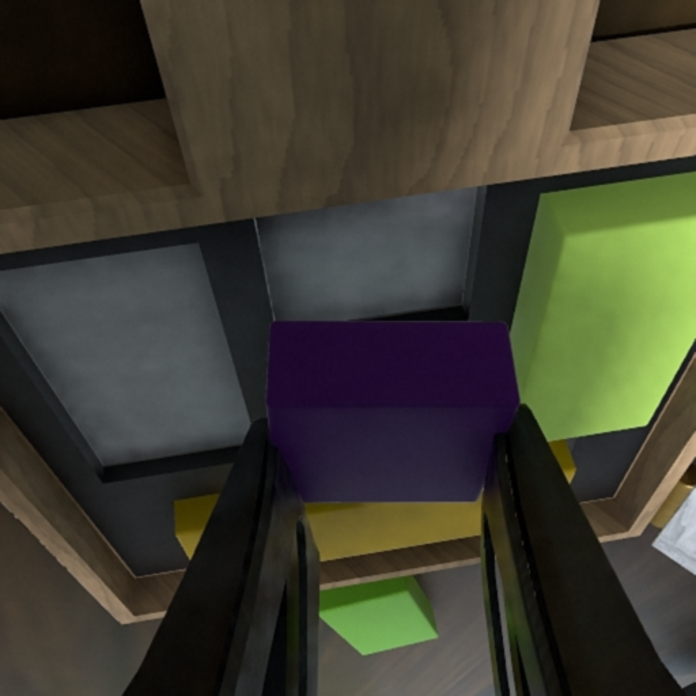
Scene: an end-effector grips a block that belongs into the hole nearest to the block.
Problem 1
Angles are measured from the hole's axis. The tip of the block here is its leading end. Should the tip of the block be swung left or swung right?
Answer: It should be swung left.
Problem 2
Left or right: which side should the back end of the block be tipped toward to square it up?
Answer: Right
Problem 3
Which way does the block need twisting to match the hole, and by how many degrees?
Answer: Counterclockwise, 4°
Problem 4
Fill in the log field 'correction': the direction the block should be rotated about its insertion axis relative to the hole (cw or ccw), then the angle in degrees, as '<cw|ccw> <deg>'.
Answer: ccw 4
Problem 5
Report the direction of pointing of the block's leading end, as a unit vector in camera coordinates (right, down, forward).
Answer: [-0.02, -0.83, 0.56]
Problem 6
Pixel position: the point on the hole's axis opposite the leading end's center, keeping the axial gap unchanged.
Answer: [396, 370]
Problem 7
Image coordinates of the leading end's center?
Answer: [381, 381]
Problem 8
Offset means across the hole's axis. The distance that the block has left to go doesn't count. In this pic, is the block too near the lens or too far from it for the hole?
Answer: Too far
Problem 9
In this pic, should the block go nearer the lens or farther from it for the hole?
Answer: Nearer
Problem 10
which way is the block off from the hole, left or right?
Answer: left
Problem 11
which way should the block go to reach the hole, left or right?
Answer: right
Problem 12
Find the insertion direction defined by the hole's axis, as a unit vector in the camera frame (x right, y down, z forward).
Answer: [-0.16, -0.80, 0.58]
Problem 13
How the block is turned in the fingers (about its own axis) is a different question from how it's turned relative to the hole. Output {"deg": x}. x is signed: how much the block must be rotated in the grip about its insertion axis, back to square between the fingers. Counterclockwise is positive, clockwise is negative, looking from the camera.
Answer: {"deg": 8}
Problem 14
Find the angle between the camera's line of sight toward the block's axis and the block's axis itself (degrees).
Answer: 59
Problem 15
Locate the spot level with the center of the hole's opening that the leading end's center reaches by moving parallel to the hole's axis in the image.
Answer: [360, 283]
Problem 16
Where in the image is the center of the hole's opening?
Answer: [373, 273]
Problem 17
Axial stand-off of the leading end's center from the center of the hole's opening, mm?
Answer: 16.7 mm
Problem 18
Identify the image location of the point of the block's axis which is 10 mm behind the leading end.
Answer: [385, 451]
